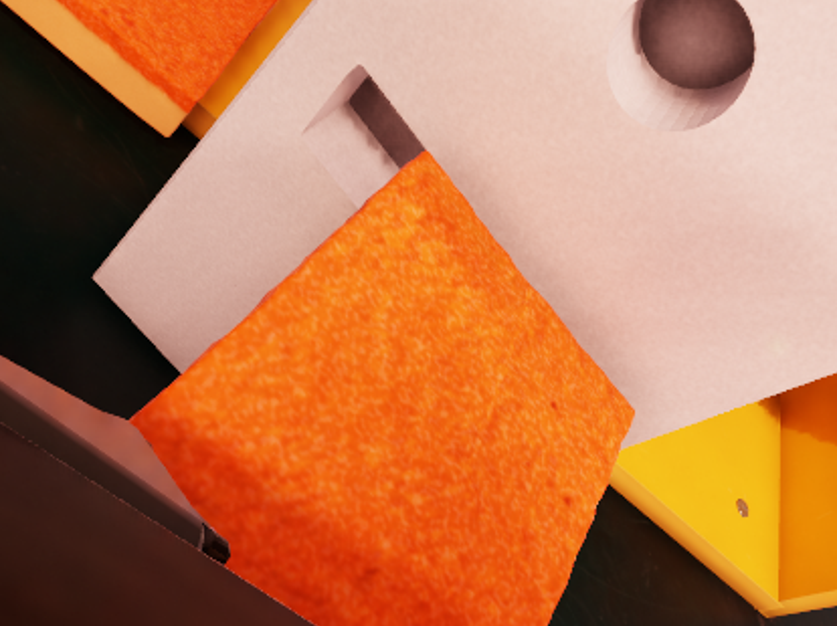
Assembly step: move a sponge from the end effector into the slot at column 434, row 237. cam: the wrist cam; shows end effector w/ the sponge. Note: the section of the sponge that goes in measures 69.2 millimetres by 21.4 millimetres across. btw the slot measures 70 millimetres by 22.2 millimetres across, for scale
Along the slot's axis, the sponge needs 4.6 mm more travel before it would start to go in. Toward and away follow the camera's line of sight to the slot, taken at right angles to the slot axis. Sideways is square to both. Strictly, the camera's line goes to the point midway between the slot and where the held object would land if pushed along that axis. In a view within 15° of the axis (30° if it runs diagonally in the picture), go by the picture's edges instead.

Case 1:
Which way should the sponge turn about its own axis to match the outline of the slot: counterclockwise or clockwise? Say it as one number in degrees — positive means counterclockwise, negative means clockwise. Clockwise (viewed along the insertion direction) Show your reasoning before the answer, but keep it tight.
Across its leading end, its midline runs from (397, 177) to (599, 430)
Matched to the slot, that would run from (399, 175) to (597, 431)
So it's rolled about 1° counterclockwise
Answer: -1

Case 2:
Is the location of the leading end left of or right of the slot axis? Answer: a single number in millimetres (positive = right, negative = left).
20.5
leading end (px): (503, 310)
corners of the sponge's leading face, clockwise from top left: (365, 205), (432, 145), (641, 412), (562, 446)
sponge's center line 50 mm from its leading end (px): (398, 458)
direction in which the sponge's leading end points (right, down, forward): [0.46, -0.62, 0.64]
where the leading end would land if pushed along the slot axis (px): (511, 298)
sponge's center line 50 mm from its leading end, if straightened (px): (396, 460)
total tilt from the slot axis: 1°
